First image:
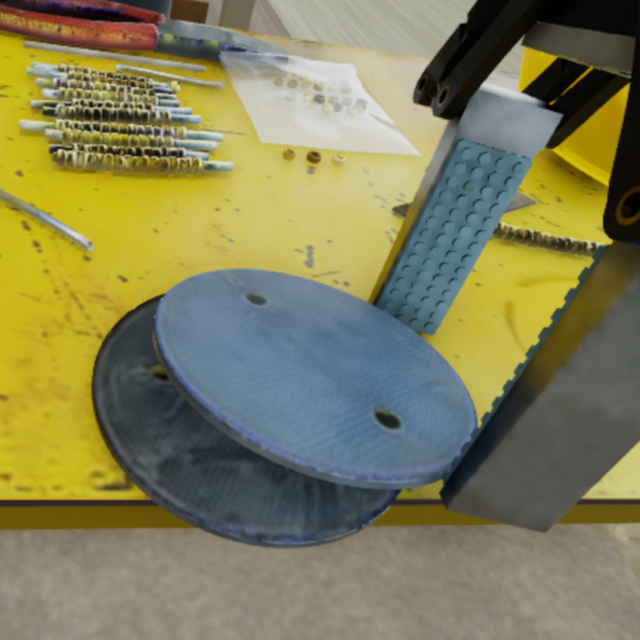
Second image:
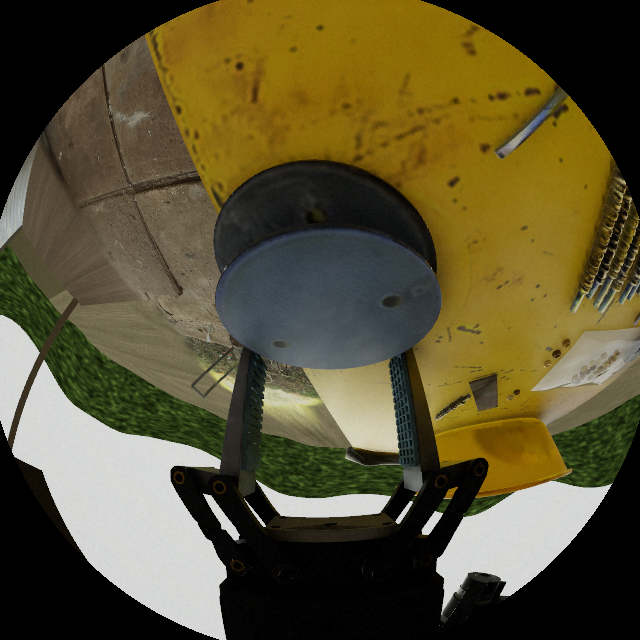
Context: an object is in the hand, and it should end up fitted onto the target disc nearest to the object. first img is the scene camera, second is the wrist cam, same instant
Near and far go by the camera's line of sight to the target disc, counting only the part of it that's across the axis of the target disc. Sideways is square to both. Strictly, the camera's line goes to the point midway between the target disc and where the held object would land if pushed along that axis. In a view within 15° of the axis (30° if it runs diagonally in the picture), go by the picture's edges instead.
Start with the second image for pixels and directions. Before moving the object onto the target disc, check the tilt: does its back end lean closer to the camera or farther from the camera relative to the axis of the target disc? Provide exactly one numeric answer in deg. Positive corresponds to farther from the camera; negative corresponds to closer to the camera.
1
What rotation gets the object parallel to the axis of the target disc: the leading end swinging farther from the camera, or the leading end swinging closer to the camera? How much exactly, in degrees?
Farther, 1 deg
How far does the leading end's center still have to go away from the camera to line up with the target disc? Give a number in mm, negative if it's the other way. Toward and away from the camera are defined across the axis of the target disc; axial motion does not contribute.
-11.9
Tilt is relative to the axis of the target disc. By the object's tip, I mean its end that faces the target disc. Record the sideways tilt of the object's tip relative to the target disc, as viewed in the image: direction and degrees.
Left, 10°
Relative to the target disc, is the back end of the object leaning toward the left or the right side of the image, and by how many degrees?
Toward the right side, 10 degrees
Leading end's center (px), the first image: (311, 359)
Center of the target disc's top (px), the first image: (255, 389)
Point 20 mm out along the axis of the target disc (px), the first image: (275, 337)
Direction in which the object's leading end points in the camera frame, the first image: [-0.23, 0.81, 0.54]
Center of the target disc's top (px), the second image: (317, 278)
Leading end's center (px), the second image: (328, 321)
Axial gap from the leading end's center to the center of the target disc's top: 9.5 mm
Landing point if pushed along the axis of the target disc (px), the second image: (332, 303)
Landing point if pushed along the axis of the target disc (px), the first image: (301, 382)
